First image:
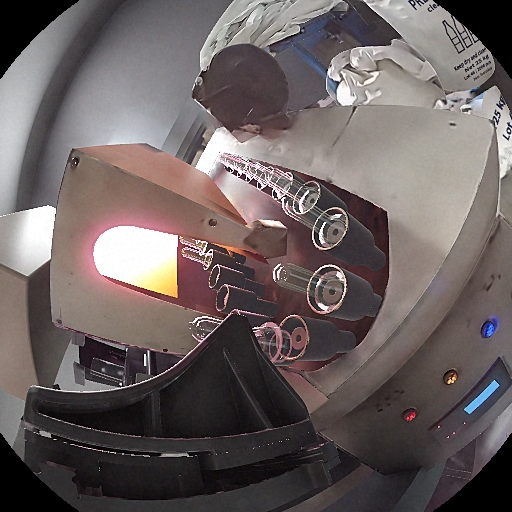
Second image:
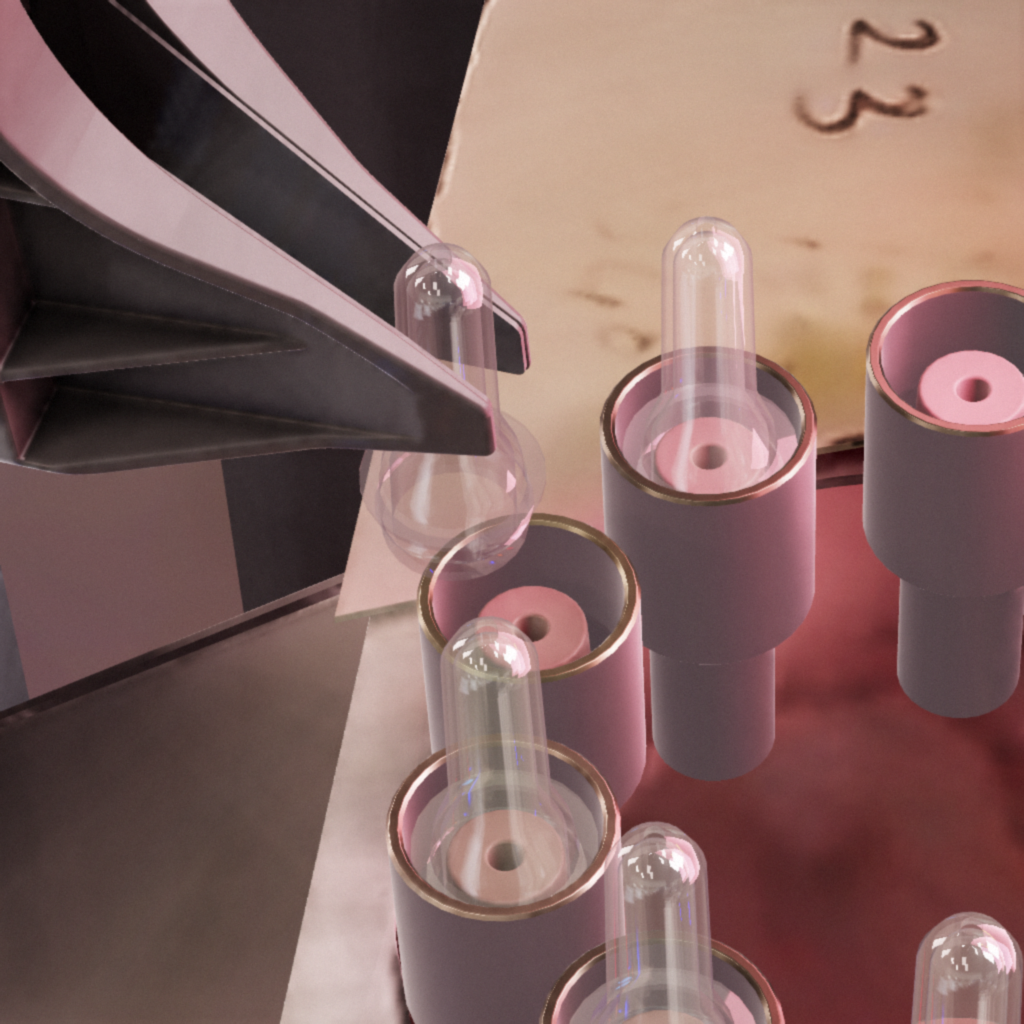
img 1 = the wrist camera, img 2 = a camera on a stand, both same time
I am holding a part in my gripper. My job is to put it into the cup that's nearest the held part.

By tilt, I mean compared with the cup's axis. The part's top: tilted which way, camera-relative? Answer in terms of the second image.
Toward the camera.
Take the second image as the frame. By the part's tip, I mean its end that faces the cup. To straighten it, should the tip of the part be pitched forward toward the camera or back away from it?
The tip should be pitched forward toward the camera.
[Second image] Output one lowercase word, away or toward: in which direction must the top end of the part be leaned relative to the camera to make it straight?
away
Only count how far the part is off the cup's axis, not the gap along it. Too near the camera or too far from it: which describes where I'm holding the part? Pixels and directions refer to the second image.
Too far from it.
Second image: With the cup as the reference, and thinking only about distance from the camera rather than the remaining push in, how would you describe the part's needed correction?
Closer to the camera
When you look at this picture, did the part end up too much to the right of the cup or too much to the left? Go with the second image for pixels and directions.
left
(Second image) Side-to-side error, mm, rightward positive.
-11.5 mm
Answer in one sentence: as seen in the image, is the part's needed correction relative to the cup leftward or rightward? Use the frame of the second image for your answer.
Its needed correction is rightward.
